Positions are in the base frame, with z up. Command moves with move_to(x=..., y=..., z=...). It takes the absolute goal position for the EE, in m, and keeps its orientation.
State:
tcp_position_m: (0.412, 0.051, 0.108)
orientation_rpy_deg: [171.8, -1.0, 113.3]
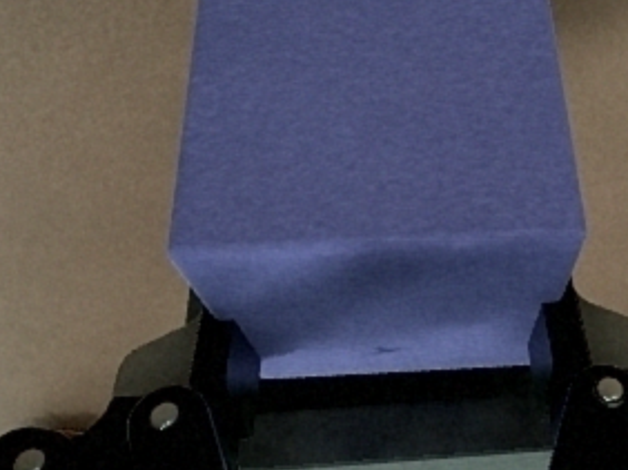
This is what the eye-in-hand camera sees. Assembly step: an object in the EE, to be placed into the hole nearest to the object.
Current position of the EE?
(0.412, 0.051, 0.108)
